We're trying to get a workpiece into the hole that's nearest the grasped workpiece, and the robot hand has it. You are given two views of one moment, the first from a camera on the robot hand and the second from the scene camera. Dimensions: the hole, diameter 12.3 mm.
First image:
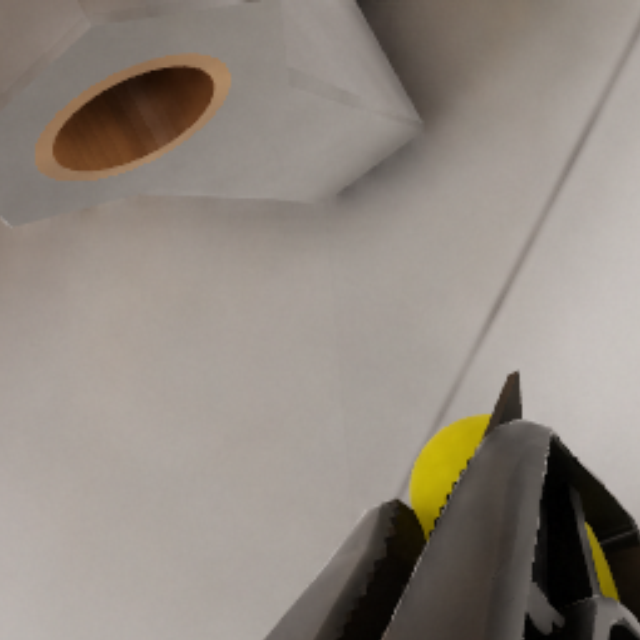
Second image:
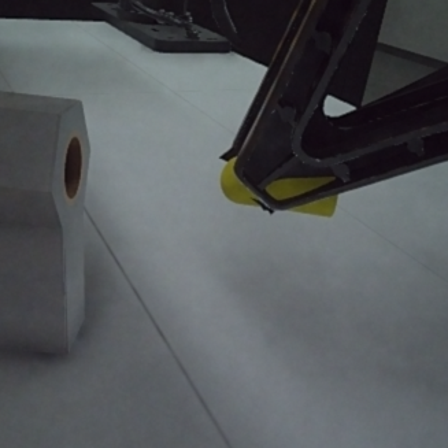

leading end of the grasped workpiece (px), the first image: (457,420)
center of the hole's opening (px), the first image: (135,121)
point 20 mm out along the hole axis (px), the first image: (273,372)
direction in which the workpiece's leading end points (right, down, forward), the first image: [-0.39, -0.92, 0.03]
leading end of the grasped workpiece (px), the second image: (220,178)
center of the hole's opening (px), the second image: (73,168)
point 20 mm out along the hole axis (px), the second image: (174,179)
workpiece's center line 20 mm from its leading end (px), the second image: (312,186)
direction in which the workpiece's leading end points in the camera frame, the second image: [-0.99, -0.09, 0.08]
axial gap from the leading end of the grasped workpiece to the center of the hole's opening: 0.0292 m
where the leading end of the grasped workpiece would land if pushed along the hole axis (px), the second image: (86,163)
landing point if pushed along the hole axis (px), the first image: (248,43)
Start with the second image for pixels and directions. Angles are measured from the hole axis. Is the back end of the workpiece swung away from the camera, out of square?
No
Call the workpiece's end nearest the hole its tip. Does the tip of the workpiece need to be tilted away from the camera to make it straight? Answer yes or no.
no
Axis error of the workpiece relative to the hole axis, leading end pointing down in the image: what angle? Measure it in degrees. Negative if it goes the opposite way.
1
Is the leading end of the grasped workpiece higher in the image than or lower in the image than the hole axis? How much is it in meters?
higher, 0.0012 m
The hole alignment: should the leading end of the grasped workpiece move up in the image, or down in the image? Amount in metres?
down, 0.0012 m
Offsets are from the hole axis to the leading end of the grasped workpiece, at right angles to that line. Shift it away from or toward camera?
Toward
